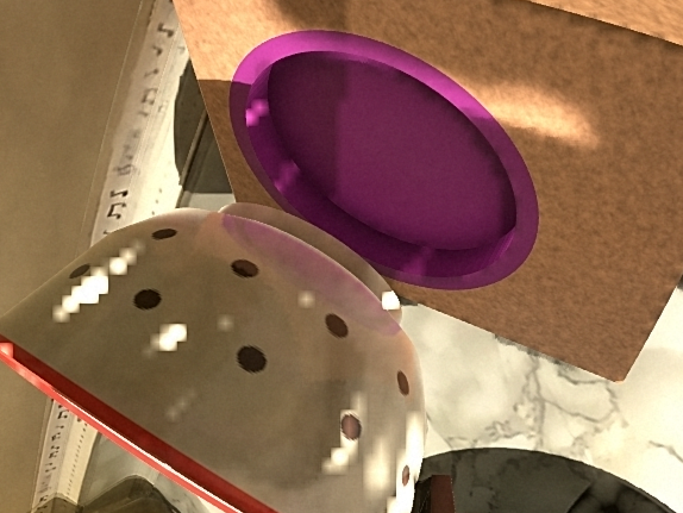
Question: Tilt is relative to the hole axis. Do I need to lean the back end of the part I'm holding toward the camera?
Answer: Yes.
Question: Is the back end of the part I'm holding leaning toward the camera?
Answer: No.
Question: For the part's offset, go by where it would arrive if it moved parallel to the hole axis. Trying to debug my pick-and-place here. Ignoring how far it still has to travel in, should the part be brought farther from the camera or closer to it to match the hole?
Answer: Closer
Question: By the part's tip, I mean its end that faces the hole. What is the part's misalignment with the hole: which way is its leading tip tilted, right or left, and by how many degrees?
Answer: Left, 2.1 degrees
